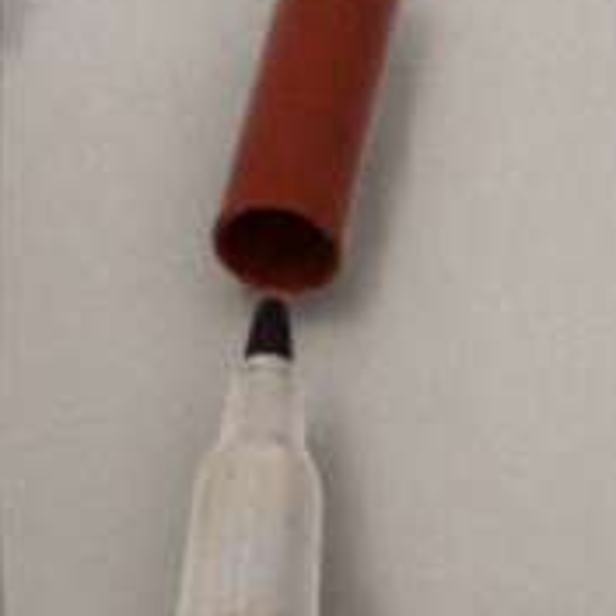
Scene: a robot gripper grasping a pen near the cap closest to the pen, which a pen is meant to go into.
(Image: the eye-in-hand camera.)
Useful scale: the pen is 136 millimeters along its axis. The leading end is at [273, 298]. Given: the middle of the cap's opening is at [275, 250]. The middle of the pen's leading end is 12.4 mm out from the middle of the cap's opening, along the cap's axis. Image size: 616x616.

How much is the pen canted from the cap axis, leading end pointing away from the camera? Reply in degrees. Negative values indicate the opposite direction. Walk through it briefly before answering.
Leading end at [273, 298]
20 mm back along its center line: [254, 534]
If it were straight, that would be at [214, 538]
The difference has a component of 11.5 px toward the camera
At about 9.11 px/mm, that's 11.5 / 9.11 = 1.3 mm
Its tail end leans asin(1.3 / 20) = 4° that way, so its leading end points away from the camera
Final answer: 4
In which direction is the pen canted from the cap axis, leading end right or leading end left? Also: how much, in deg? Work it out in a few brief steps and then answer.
Leading end at [273, 298]
20 mm back along its center line: [254, 534]
If it were straight, that would be at [214, 538]
The difference has a component of 37.6 px right
At about 15.88 px/mm, that's 37.6 / 15.88 = 2.4 mm
Its tail end leans asin(2.4 / 20) = 7° that way, so its leading end points left
Final answer: 7° left
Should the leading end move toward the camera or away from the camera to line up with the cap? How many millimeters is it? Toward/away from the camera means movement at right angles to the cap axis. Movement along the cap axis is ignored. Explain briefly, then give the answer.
Leading end at [273, 298], cap at [275, 250]
Gap along the axis ≈ 12.4 mm
Pushed straight in, it lands at [302, 178]
Its miss has a component of 76.4 px toward the camera
Scale that way ≈ 8.63 px/mm
Offset = 76.4 / 8.63 = 8.9 mm
Final answer: 8.9 mm away
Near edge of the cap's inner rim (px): [285, 212]
